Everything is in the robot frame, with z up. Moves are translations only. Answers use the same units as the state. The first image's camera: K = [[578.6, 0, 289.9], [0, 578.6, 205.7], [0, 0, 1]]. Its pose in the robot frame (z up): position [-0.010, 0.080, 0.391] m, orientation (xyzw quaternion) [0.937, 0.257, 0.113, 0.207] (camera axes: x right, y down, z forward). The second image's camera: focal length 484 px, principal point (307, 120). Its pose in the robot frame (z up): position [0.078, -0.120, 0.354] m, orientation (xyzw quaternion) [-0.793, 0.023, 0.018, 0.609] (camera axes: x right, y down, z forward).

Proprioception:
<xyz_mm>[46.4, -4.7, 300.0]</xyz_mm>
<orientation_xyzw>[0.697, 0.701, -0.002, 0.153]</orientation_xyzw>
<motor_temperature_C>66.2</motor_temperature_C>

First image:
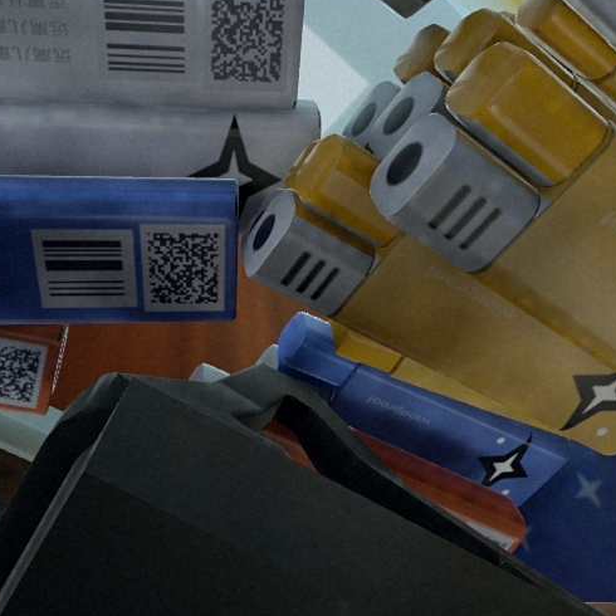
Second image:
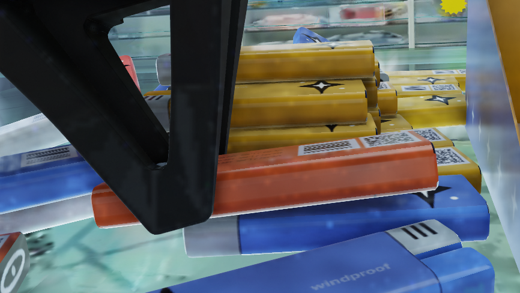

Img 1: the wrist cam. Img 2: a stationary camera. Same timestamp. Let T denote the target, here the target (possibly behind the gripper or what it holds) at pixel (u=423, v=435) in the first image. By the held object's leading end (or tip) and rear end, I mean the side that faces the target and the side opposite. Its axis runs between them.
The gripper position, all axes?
[46.4, -4.7, 300.0]
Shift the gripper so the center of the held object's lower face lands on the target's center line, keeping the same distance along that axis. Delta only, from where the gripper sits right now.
[16.9, 13.3, 0.0]
